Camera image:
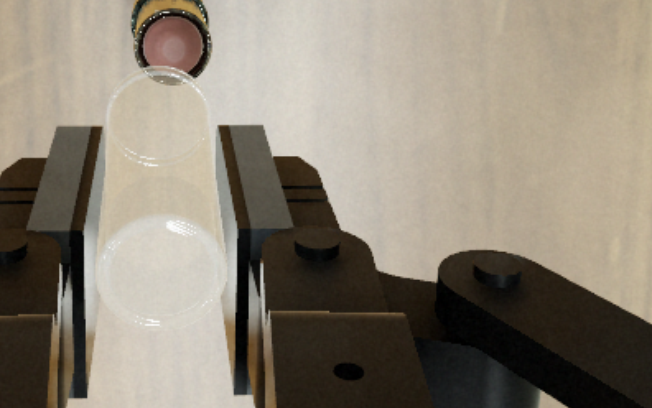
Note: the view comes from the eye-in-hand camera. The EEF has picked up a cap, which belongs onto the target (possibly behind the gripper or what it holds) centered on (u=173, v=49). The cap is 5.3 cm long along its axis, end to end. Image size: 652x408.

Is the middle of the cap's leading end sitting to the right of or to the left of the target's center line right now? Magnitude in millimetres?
left, 2.9 mm
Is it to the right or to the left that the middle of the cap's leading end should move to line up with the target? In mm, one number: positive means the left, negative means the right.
-2.9
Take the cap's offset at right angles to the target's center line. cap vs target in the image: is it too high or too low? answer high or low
low
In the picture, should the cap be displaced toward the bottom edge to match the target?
No
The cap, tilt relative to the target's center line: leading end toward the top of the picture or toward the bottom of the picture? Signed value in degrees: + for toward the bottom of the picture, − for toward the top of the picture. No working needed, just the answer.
-12
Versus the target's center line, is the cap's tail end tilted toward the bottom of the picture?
yes
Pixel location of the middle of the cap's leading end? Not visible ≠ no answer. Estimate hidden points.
(158, 113)
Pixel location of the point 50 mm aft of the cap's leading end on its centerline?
(161, 265)
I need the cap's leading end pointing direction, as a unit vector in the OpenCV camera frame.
[-0.06, -0.31, 0.95]
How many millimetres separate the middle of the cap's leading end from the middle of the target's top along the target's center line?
Unclear when looking along the axis: about 7 to 28 mm. A look from the side would settle it.
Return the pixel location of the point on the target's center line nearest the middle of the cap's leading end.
(174, 60)
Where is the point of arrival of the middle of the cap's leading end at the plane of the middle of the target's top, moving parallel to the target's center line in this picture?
(158, 97)
